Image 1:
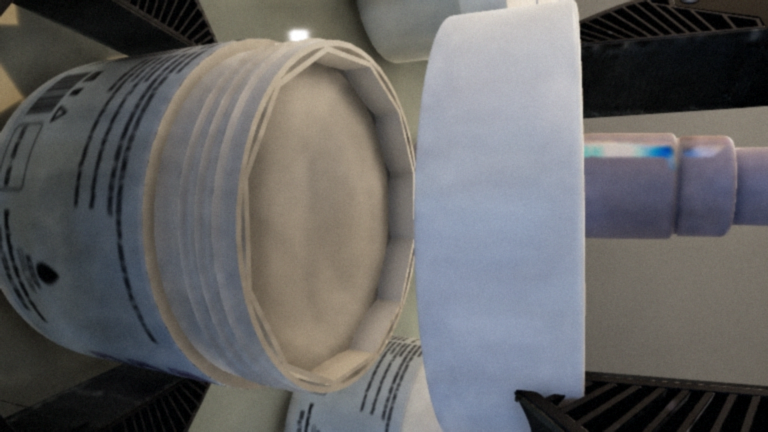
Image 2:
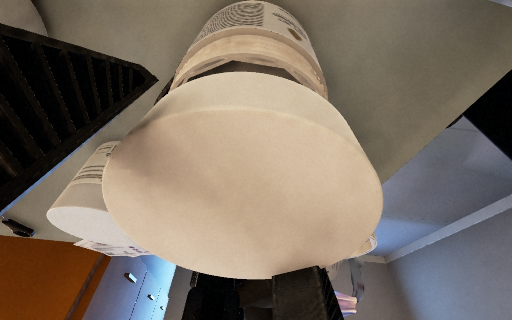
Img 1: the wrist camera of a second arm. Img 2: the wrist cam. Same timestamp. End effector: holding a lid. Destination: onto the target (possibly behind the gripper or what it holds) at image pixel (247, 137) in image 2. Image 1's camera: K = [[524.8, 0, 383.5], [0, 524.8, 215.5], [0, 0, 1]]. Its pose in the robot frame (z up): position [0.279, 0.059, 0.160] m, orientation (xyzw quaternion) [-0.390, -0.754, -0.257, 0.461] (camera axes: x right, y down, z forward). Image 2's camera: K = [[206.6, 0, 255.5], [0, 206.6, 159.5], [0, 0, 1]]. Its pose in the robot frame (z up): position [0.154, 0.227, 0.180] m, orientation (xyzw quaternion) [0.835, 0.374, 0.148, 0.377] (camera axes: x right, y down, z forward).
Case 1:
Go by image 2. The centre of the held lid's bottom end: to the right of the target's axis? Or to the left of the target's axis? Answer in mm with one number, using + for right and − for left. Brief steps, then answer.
Leading end at (247, 179), target at (247, 137)
Gap along the axis ≈ 32.3 mm
Pushed straight on, it lands at (250, 135)
Its miss has a component of 2.8 px right
Scale that way ≈ 1.69 px/mm
Offset = 2.8 / 1.69 = 1.7 mm
Answer: 1.7

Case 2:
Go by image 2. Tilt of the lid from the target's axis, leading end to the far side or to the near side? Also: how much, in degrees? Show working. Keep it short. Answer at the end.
If it were straight, the lid would be seen about 53° from end-on
It's seen about 46° from end-on
Its tail end leans 53 - 46 = 7° to the near side, so its leading end points to the far side
Answer: 7° to the far side

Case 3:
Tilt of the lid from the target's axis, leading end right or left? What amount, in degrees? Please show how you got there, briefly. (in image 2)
Leading end at (247, 179)
20 mm back along its center line: (243, 214)
If it were straight, that would be at (244, 218)
The difference has a component of 0.9 px left
At about 2.41 px/mm, that's 0.9 / 2.41 = 0.4 mm
Its tail end leans asin(0.4 / 20) = 1° that way, so its leading end points right
Answer: 1° right
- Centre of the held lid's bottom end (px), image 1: (466, 226)
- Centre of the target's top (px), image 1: (353, 216)
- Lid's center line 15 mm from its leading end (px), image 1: (527, 226)
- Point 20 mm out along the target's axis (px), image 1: (420, 219)
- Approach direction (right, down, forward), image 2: [0.04, -0.74, 0.67]
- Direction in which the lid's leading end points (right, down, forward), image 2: [0.04, -0.64, 0.77]
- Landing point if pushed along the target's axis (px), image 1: (355, 222)
